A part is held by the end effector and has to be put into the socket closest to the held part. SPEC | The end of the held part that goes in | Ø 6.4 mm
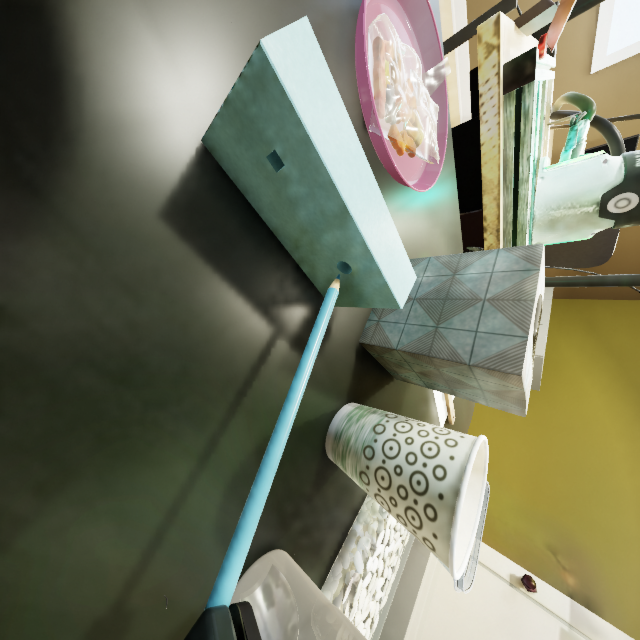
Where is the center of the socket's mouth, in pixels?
(344, 267)
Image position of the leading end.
(339, 274)
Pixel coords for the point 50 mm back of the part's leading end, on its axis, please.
(314, 341)
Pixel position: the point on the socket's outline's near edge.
(347, 263)
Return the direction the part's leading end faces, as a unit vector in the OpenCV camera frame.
[0.30, -0.81, 0.50]
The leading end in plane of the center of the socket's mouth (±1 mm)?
no
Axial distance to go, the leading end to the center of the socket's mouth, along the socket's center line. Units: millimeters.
6 mm
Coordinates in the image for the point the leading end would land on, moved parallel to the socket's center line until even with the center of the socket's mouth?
(343, 267)
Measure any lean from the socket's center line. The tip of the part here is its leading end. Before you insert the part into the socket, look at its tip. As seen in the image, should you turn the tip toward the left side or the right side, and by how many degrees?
The right side, 10 degrees
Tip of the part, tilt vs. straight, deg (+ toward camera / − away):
-8°
